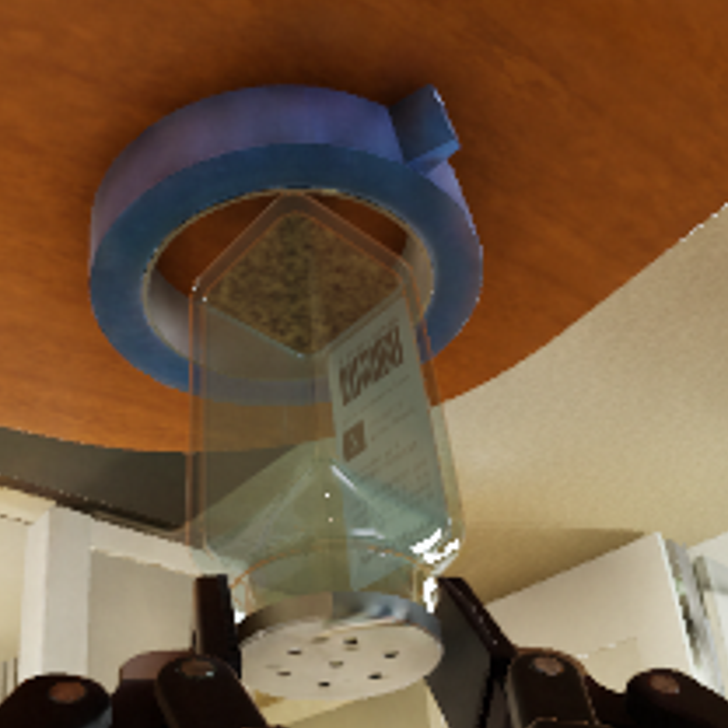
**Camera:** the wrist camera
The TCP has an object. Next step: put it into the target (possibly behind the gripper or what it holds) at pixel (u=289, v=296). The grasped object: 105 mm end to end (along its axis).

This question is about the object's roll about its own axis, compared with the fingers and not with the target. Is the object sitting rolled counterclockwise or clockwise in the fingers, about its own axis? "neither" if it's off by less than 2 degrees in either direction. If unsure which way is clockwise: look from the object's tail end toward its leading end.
clockwise
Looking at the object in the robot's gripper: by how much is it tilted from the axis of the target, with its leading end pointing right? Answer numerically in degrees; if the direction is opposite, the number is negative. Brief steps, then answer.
Leading end at (300, 274)
50 mm back along its center line: (315, 426)
If it were straight, that would be at (321, 437)
The difference has a component of 4.6 px left
At about 4.6 px/mm, that's 4.6 / 4.6 = 1.0 mm
Its tail end leans asin(1.0 / 50) = 1° that way, so its leading end points right
Answer: 1
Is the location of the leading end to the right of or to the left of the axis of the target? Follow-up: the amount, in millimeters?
right, 3.8 mm
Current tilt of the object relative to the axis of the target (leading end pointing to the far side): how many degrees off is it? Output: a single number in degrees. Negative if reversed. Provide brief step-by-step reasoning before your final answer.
If it were straight, the object would be seen about 46° from end-on
It's seen about 41° from end-on
Its tail end leans 46 - 41 = 5° to the near side, so its leading end points to the far side
Answer: 5
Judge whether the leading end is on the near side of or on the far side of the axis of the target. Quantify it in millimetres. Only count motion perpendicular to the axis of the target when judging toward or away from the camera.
near side, 17.2 mm
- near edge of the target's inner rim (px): (274, 191)
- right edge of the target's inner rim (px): (429, 283)
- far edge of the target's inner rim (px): (299, 379)
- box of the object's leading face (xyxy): [185, 180, 416, 352]
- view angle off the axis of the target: 47 degrees
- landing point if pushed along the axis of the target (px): (297, 251)
